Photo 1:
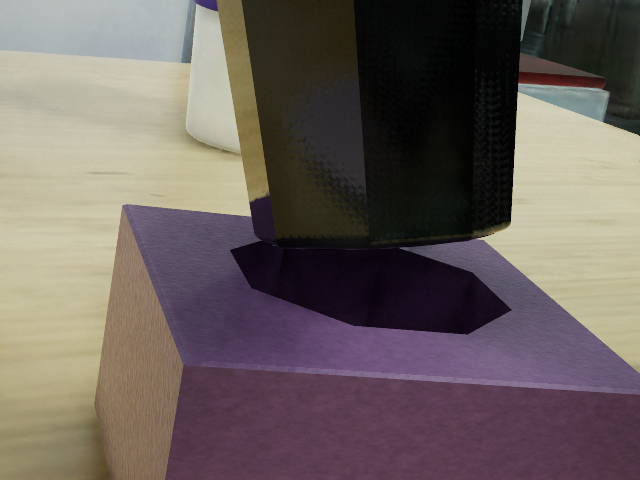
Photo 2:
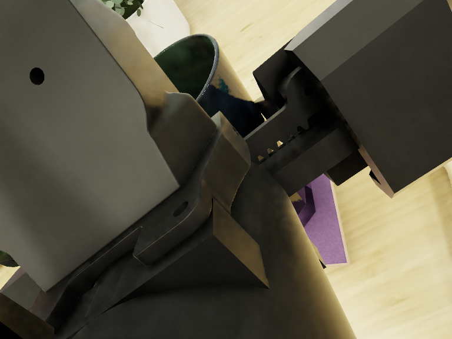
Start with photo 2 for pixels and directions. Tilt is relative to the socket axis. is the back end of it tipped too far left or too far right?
left
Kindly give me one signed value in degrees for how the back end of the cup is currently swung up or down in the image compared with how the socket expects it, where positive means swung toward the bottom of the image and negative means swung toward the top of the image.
-13°
